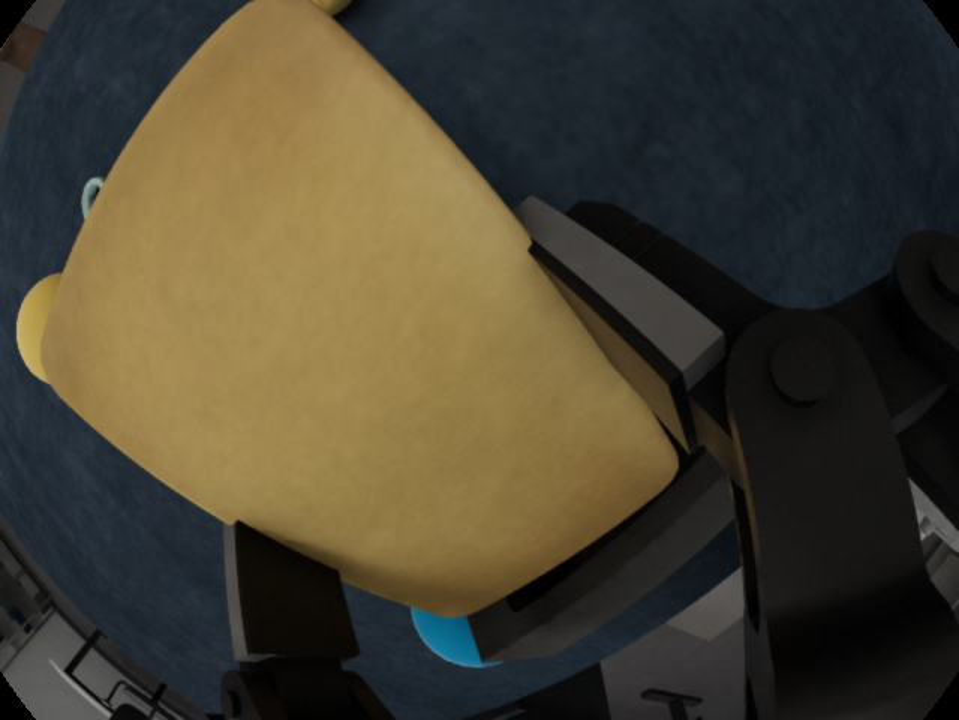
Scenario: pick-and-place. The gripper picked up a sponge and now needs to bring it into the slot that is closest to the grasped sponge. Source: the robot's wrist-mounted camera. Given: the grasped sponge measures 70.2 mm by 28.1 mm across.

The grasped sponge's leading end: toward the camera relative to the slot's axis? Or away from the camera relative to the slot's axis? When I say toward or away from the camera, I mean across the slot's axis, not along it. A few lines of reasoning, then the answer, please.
Leading end at (548, 520), slot at (581, 503)
Gap along the axis ≈ 8.6 mm
Pushed straight in, it lands at (567, 524)
Its miss has a component of 6.1 px away from the camera
Scale that way ≈ 2.91 px/mm
Offset = 6.1 / 2.91 = 2.1 mm
Final answer: away
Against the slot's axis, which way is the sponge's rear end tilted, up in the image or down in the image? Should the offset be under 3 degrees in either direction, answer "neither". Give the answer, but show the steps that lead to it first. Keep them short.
Leading end at (548, 520)
50 mm back along its center line: (405, 417)
If it were straight, that would be at (375, 465)
The difference has a component of 55.9 px up in the image
At about 5.44 px/mm, that's 55.9 / 5.44 = 10.3 mm
Its rear end leans asin(10.3 / 50) = 12° that way, so its leading end points down in the image
Final answer: up
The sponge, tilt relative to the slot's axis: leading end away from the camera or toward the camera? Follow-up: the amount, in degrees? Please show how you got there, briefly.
If it were straight, the sponge would be seen about 40° from end-on
It's seen about 38° from end-on
Its rear end leans 40 - 38 = 2° toward the camera, so its leading end points away from the camera
Final answer: away, 2 degrees
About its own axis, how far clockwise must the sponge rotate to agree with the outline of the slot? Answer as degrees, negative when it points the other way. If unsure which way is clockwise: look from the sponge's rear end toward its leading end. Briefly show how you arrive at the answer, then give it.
Across its leading end, its midline runs from (457, 577) to (648, 444)
Matched to the slot, that would run from (458, 579) to (647, 443)
So it's rolled about 1° clockwise
Final answer: -1
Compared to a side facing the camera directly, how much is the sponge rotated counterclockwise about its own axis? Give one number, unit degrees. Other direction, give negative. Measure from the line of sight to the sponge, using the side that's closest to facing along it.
-25
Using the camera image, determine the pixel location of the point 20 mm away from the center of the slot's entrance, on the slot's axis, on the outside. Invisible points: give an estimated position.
(534, 487)
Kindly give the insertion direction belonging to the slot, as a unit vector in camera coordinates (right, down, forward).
[0.73, 0.44, 0.52]
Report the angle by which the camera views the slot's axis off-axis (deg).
36 degrees
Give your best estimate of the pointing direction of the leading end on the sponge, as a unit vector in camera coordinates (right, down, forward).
[0.62, 0.61, 0.49]
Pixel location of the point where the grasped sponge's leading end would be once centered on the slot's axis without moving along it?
(562, 497)
